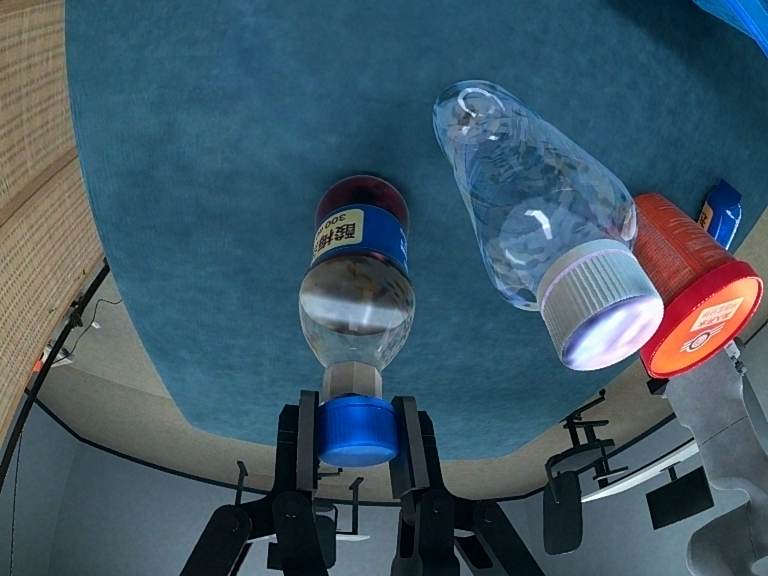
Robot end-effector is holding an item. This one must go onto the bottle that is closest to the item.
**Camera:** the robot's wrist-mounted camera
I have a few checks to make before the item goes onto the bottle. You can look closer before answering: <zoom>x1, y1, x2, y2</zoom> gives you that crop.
<zoom>280, 340, 410, 470</zoom>
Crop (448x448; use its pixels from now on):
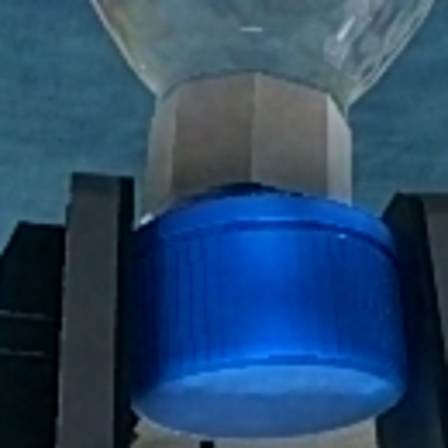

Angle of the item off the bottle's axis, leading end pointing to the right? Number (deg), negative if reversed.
-5.2

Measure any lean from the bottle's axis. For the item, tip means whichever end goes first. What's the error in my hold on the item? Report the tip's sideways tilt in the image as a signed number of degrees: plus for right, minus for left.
-5.2°

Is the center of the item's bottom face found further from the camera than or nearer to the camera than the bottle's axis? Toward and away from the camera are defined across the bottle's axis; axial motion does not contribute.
nearer

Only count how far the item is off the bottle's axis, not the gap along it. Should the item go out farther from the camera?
Yes
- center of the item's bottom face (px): [257, 255]
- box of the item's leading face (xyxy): [120, 192, 393, 306]
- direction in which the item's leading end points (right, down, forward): [-0.10, -0.70, 0.71]
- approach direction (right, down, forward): [-0.01, -0.70, 0.71]
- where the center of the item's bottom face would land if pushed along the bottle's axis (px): [259, 200]
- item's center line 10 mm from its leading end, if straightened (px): [254, 338]
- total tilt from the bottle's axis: 5.3°
